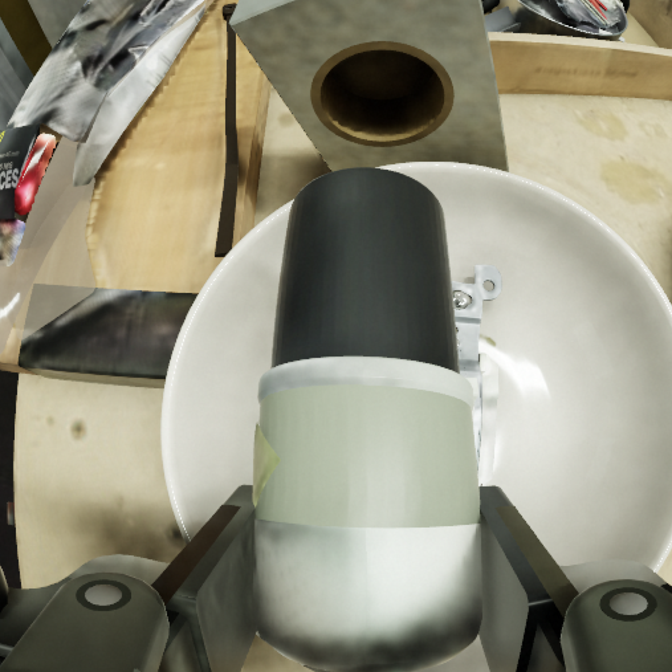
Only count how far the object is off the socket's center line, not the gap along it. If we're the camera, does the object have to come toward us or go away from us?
away from us
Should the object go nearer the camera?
No
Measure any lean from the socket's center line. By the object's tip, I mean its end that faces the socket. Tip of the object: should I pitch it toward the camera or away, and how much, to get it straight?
Toward, 5°
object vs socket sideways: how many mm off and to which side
4.1 mm, left
